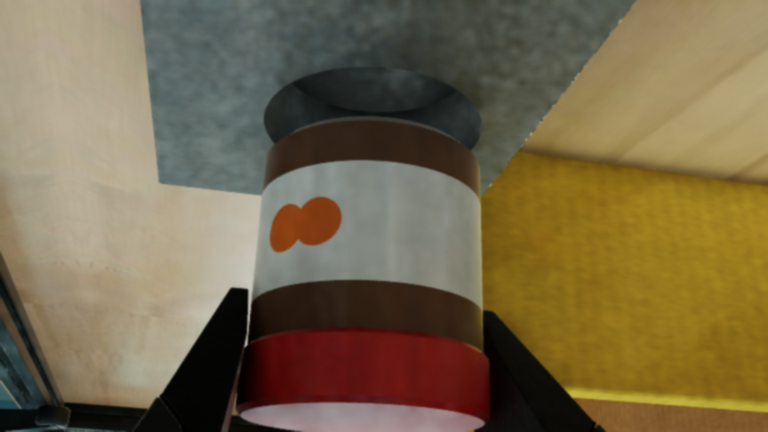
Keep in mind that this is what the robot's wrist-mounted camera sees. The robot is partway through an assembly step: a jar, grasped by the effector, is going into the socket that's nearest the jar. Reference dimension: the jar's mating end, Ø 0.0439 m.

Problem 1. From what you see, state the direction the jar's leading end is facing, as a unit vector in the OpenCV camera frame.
[0.03, -0.93, 0.38]
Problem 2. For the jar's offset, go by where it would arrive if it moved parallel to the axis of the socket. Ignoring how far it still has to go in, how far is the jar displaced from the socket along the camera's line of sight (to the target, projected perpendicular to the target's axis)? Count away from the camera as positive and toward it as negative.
+2.9 mm
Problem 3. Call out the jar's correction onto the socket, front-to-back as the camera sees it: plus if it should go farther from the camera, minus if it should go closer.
-2.9 mm
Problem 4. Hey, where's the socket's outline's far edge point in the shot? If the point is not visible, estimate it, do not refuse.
(370, 178)
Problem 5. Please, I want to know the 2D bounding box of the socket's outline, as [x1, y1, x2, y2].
[263, 66, 481, 178]
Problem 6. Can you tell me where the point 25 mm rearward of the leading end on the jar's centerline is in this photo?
(368, 279)
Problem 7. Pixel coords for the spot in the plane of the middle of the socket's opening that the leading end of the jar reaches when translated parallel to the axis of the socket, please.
(373, 136)
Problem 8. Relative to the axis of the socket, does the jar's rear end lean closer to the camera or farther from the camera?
farther
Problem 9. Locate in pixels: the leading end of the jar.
(372, 164)
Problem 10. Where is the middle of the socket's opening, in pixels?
(372, 129)
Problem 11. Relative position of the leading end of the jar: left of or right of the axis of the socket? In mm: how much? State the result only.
0.3 mm right
